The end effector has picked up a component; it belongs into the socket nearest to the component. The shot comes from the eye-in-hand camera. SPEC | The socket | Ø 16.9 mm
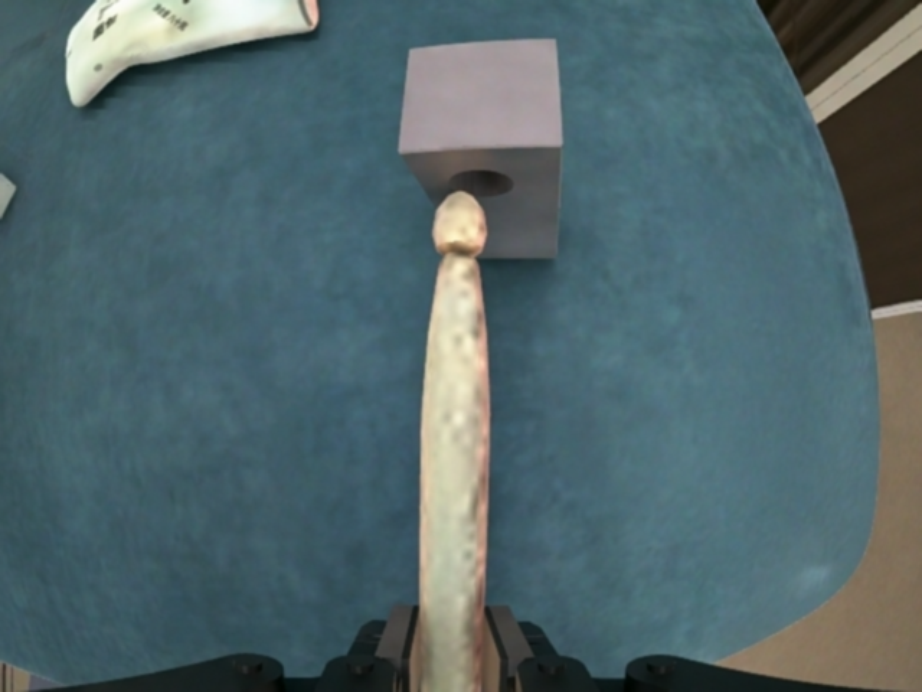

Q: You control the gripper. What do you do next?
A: Tilt the component's tail end 4° away from the camera, pivoting on its leading end. Move the component 5 mm right and 3 mm toward the camera. Then push it straight in.
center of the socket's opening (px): [481, 184]
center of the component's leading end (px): [460, 192]
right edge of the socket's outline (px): [514, 185]
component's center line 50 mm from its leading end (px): [456, 385]
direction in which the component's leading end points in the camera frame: [0.02, -0.99, 0.14]
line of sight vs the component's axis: 63°
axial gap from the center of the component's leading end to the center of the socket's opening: 1 mm
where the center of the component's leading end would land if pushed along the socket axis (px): [460, 188]
